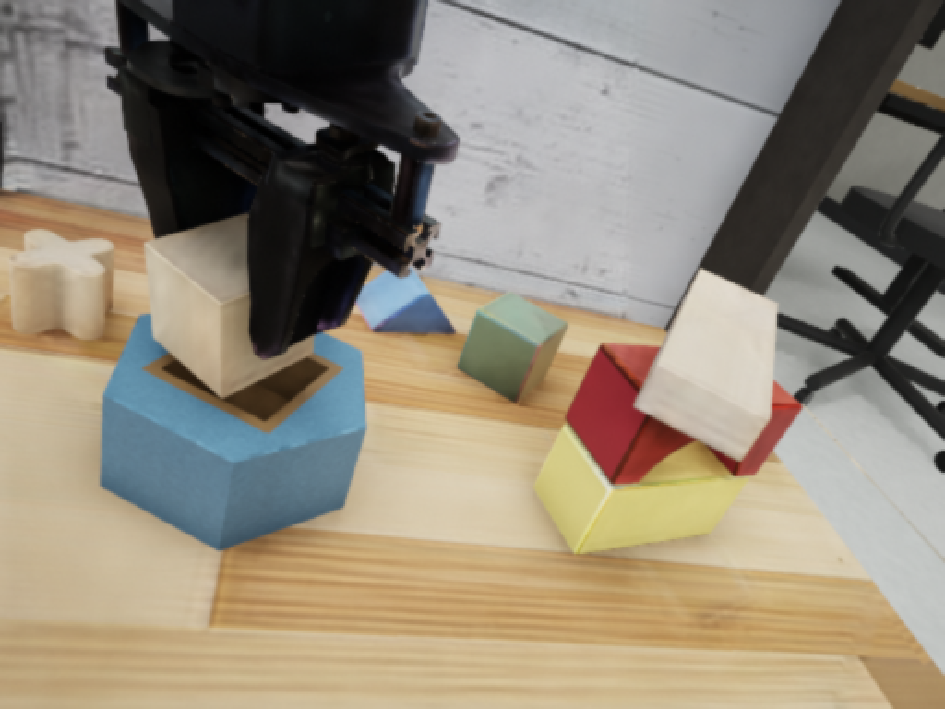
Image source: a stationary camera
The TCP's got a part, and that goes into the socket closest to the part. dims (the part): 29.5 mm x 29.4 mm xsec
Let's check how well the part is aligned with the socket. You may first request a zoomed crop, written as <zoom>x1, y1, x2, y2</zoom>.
<zoom>40, 180, 440, 580</zoom>
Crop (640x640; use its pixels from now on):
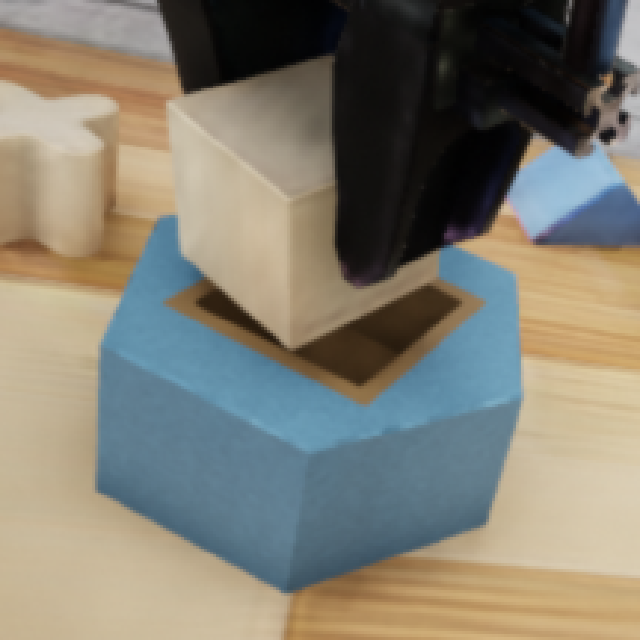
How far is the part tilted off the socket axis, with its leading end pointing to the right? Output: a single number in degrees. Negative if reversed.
6
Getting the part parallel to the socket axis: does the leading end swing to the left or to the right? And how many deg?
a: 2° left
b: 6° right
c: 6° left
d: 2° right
c
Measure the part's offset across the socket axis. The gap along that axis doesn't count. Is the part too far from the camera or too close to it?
Too far from the camera, by 3 mm.
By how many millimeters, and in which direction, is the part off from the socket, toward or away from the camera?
3 mm away from the camera
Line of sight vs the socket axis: 54°
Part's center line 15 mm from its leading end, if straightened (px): (323, 191)
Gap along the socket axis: 5 mm
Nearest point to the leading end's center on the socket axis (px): (340, 280)
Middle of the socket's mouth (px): (336, 302)
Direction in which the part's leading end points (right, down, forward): [-0.22, 0.76, 0.62]
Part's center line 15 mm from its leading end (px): (312, 196)
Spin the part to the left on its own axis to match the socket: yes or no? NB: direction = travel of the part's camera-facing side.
No
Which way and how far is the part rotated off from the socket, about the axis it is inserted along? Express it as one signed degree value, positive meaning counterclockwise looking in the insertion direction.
-17°
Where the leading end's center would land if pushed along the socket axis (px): (309, 289)
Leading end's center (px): (312, 267)
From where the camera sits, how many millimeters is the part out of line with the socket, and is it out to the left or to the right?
5 mm, to the left
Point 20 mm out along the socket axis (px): (352, 203)
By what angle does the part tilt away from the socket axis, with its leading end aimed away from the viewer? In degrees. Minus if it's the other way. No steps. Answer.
6
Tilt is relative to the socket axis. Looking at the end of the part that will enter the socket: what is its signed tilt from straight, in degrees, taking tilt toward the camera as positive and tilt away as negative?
-6°
